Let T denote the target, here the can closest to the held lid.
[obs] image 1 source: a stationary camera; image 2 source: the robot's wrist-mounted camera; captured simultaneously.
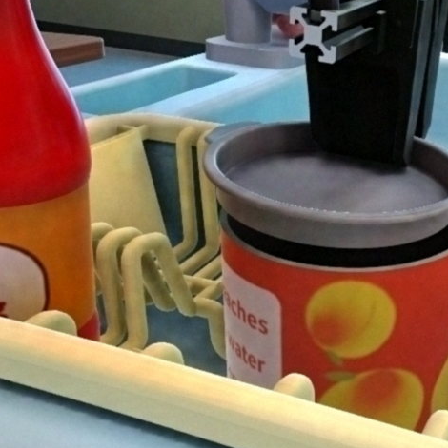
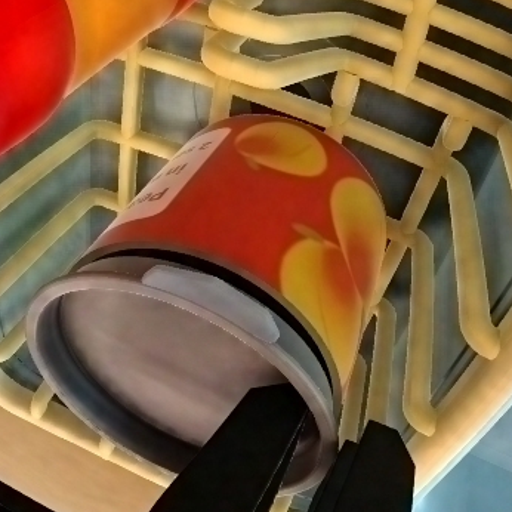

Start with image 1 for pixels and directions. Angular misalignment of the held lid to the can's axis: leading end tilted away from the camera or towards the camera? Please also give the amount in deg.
Away, 1°

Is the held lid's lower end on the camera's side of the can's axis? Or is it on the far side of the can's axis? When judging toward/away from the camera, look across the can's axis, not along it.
Far side

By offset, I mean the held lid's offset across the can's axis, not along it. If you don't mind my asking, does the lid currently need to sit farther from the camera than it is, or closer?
closer

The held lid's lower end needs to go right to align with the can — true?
Yes

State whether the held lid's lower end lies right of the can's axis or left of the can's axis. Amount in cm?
Left, 0.3 cm
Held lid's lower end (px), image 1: [340, 193]
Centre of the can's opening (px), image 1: [352, 212]
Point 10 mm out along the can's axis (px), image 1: [353, 175]
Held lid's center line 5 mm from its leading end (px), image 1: [341, 174]
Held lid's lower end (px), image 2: [188, 371]
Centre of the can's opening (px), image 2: [191, 366]
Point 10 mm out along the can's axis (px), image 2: [170, 402]
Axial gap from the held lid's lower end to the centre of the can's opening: 0.4 cm
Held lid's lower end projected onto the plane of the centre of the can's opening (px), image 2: [196, 356]
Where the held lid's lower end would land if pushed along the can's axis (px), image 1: [339, 208]

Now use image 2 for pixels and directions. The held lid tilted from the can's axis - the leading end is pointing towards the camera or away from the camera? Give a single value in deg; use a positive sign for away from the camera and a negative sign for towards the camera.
-4

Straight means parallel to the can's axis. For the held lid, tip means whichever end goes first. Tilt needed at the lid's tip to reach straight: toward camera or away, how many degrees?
Away, 4°
